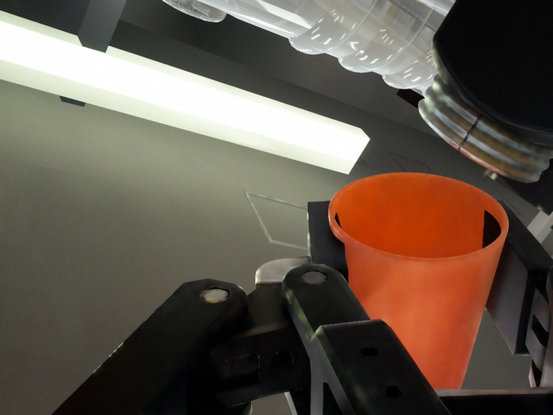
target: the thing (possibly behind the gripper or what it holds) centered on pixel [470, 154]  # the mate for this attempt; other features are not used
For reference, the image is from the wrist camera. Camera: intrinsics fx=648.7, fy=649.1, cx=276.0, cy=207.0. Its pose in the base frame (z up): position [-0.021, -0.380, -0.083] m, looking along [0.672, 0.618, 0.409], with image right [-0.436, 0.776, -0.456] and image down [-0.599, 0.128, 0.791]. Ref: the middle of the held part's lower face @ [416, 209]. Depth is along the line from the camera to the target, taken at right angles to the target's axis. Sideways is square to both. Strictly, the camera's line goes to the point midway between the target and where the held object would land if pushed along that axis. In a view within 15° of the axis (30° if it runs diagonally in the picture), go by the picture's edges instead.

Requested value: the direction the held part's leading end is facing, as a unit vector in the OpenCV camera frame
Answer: [-0.03, -0.88, -0.48]

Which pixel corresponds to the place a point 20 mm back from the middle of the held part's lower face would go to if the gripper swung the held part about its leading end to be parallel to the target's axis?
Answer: [371, 274]

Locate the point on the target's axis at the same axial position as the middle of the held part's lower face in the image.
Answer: [430, 212]

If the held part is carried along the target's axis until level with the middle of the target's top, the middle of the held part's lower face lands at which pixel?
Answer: [457, 150]

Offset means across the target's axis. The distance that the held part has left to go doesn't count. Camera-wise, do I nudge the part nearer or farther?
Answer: farther

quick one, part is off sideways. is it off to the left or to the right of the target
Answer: to the left

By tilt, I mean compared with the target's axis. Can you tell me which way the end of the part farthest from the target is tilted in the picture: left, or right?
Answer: Right

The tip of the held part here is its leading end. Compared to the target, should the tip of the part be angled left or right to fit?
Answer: Right.

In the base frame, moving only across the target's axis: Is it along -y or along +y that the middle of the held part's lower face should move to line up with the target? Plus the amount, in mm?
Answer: +y, 4.7 mm

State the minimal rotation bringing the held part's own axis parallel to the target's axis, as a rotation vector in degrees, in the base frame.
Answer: [26, 13, 0]

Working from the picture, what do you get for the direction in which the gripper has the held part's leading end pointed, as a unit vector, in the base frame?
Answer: [0.22, -0.43, -0.88]

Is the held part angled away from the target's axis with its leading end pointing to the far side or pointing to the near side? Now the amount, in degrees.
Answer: near side, 14°
